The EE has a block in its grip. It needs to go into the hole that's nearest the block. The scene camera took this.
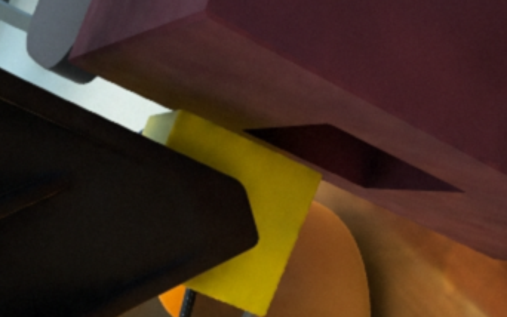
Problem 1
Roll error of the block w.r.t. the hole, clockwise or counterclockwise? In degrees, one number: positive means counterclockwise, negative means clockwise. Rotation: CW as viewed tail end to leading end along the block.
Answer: 9

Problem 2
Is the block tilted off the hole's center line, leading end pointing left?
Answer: No

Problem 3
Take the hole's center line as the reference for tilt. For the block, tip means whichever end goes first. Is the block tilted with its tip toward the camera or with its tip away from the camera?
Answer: It's tilted 4° with its tip toward the camera.

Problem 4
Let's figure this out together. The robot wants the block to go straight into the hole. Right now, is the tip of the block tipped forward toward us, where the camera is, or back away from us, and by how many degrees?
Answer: Forward toward us, 4 degrees.

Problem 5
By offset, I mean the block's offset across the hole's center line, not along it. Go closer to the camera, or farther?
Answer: Closer.

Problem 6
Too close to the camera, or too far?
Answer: Too far.

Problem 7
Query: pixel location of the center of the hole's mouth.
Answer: (349, 159)

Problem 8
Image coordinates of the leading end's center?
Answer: (232, 142)

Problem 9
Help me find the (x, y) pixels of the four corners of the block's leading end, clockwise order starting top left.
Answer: (149, 114), (181, 107), (324, 174), (273, 170)

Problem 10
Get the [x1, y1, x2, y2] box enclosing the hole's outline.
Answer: [240, 123, 467, 192]

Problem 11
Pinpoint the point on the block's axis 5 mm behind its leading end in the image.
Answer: (222, 166)

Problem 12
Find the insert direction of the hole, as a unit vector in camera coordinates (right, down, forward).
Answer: [0.33, -0.93, 0.15]

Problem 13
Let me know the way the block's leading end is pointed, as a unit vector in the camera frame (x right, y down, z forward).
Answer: [0.38, -0.92, 0.09]

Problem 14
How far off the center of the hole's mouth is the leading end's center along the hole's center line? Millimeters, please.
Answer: 3.6 mm

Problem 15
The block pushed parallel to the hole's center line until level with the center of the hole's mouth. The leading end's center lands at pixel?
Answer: (238, 125)
